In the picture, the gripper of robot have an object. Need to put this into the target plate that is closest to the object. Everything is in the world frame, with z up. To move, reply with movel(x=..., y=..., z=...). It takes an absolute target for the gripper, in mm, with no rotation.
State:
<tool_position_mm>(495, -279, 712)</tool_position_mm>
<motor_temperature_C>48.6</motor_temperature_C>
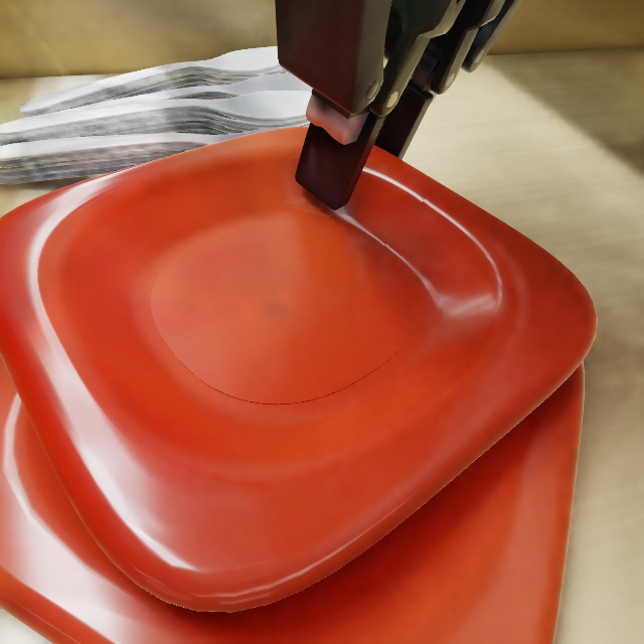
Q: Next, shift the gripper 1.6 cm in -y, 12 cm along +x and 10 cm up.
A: movel(x=615, y=-295, z=812)
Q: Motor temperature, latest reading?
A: 48.6 C
